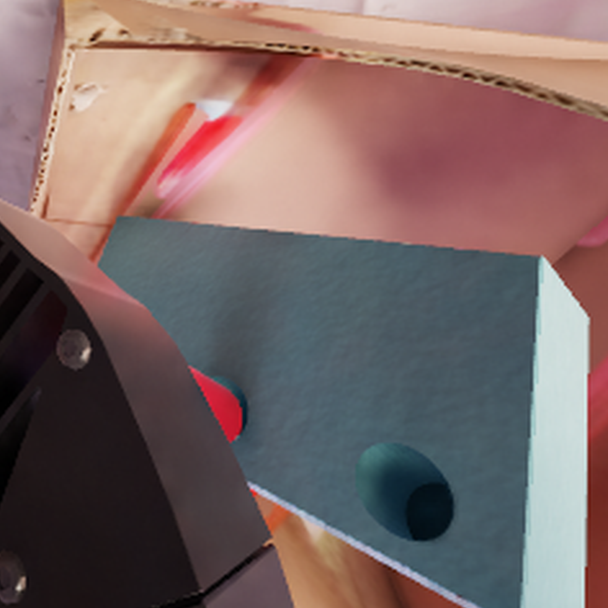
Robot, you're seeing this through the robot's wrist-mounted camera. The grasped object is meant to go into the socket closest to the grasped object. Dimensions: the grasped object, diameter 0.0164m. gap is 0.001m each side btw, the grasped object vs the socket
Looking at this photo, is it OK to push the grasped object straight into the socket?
No. Tilt the grasped object's back end 7.8° to the far side, pivoting on its leading end. Shift the grasped object 0.20 cm toward the top of the picture and 0.21 cm to the far side. Then push it straight in.
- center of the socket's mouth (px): (218, 408)
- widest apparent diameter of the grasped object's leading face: 65 px
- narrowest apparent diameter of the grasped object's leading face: 53 px
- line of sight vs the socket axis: 34.5°
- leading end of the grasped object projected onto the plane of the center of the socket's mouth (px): (221, 419)
